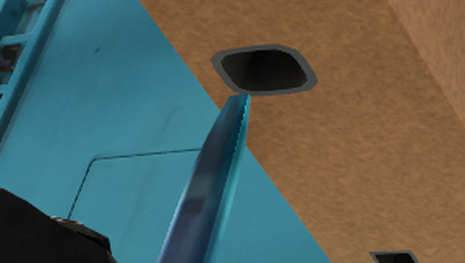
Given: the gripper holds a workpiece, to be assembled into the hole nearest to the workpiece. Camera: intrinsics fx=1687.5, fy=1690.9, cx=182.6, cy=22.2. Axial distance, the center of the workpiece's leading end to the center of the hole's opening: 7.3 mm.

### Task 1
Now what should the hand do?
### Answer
Move the workpiece 2.0 mm to the right and 2.0 mm away from the viewer. Then push it straight in.
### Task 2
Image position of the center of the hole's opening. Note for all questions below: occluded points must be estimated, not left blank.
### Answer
[263, 70]
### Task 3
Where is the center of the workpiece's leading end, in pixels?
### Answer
[239, 97]
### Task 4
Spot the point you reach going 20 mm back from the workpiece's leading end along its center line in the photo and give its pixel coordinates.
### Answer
[202, 211]
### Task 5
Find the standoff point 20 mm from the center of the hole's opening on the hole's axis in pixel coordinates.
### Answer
[226, 179]
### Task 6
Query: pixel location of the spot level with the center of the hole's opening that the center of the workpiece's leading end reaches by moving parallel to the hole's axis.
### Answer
[253, 59]
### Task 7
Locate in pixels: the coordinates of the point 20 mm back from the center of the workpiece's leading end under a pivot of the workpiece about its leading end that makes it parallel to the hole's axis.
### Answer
[200, 209]
